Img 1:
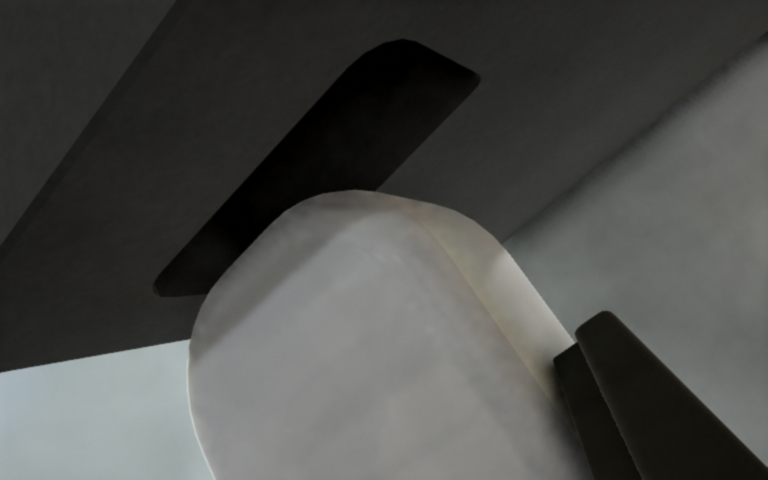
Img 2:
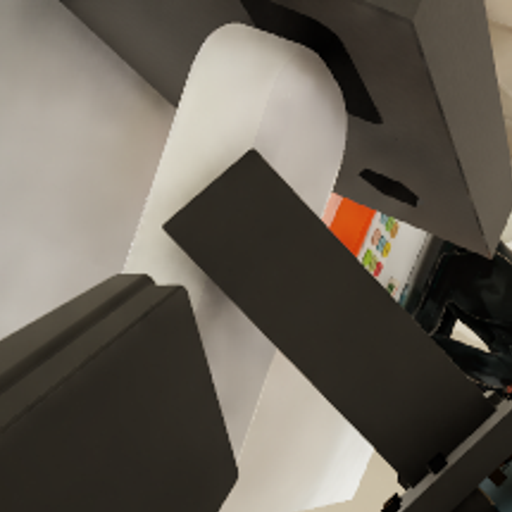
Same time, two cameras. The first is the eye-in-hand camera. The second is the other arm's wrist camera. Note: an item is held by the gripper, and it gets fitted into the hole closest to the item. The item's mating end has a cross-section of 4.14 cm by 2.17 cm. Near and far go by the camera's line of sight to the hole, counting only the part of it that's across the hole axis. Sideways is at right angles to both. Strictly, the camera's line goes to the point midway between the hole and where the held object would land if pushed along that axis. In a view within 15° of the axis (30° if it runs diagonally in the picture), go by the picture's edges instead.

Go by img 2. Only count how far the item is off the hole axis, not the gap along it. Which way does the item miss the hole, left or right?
left
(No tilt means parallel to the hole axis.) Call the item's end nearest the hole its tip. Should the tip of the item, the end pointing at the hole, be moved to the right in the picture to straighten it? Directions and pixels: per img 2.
Yes
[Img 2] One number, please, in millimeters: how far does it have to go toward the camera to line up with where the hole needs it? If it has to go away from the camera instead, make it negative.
-6.9 mm
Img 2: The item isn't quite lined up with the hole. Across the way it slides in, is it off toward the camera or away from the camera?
toward
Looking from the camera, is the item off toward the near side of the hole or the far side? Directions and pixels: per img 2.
Near side
